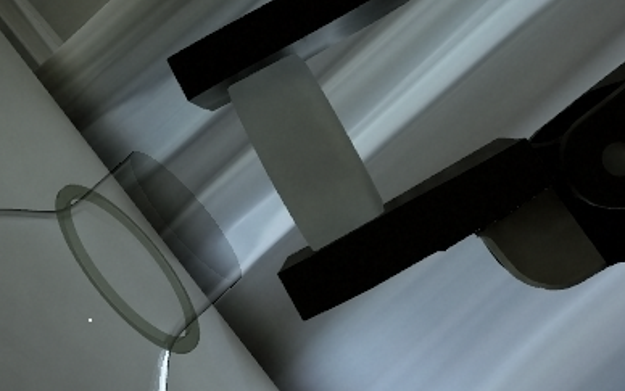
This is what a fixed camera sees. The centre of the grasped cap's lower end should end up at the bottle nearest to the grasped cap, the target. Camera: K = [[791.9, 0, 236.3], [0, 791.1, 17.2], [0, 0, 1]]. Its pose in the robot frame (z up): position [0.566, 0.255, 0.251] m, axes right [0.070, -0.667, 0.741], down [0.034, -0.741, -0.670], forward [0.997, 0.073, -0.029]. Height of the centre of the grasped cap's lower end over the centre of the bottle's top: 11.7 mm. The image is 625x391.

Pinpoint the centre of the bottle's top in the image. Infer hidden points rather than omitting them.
[186, 213]
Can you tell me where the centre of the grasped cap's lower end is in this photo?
[272, 167]
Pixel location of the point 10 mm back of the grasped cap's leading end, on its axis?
[331, 135]
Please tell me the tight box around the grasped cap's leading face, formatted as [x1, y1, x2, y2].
[226, 83, 318, 256]
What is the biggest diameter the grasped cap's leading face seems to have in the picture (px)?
196
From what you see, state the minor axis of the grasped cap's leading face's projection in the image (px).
13
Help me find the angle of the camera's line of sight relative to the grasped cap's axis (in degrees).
86
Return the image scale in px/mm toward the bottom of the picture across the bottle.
7.4
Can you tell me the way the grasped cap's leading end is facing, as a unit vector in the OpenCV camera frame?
[-0.88, 0.48, 0.02]
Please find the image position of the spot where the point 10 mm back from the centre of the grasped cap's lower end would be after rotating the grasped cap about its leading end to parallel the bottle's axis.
[322, 122]
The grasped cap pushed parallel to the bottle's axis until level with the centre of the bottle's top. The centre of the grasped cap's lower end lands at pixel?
[213, 220]
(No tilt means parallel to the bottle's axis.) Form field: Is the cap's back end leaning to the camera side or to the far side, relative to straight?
The back end leans 3° to the far side.
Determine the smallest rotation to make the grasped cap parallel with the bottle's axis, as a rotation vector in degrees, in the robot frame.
[-13, -2, 0]
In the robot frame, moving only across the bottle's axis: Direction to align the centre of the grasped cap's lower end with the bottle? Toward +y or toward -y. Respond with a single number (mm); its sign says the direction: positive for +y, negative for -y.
+4.1
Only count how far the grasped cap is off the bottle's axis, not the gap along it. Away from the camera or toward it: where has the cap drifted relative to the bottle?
Away from it
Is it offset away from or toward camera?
Away
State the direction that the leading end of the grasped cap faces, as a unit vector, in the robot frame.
[-0.03, 0.23, -0.97]
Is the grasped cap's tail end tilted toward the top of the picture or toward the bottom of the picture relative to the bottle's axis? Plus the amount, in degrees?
13° down
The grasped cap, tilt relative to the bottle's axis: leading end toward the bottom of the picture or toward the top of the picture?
Up
